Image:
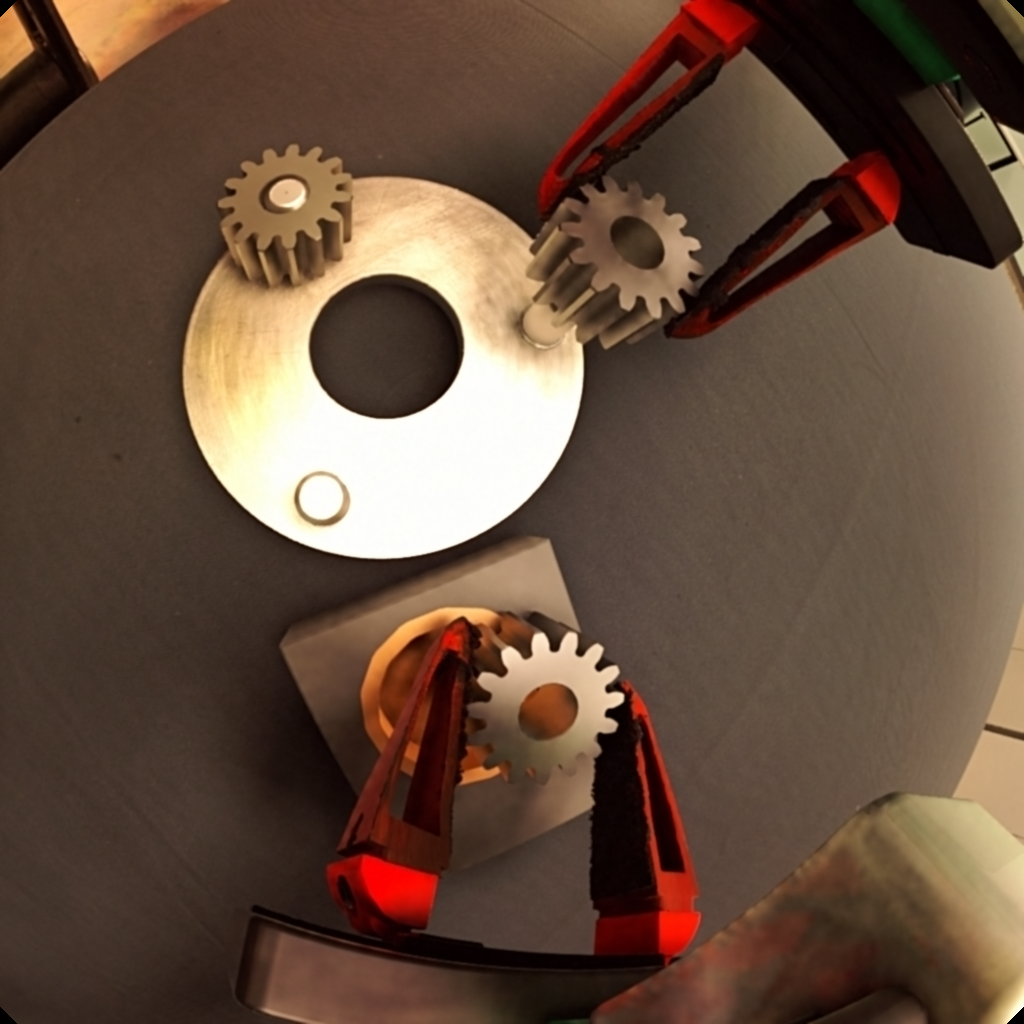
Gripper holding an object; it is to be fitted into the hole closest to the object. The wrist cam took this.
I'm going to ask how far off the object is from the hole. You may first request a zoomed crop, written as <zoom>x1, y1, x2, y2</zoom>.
<zoom>360, 450, 800, 890</zoom>
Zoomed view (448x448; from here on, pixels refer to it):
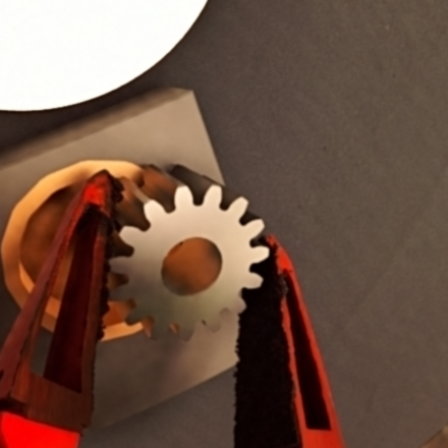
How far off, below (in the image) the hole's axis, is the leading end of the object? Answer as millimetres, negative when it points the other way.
-6.0
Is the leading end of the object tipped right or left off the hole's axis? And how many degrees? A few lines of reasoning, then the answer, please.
Leading end at (159, 234)
20 mm back along its center line: (184, 260)
If it were straight, that would be at (184, 259)
The difference has a component of 0.5 px right
At about 3.81 px/mm, that's 0.5 / 3.81 = 0.1 mm
Its tail end leans asin(0.1 / 20) = 0° that way
=> 0°
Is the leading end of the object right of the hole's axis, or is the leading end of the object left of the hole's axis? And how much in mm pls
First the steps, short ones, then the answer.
Leading end at (159, 234), hole at (101, 256)
Gap along the axis ≈ 2.4 mm
Pushed straight in, it lands at (157, 232)
Its miss has a component of 55.9 px right
Scale that way ≈ 3.41 px/mm
Offset = 55.9 / 3.41 = 16.4 mm
=> right, 16.4 mm
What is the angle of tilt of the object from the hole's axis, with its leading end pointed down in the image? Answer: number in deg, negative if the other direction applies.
0
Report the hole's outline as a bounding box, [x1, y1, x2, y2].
[18, 177, 179, 328]
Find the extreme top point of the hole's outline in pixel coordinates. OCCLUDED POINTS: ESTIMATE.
(99, 176)
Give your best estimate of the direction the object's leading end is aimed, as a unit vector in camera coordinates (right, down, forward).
[-0.30, 0.00, 0.95]
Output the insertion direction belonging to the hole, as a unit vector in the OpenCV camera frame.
[-0.30, 0.01, 0.95]
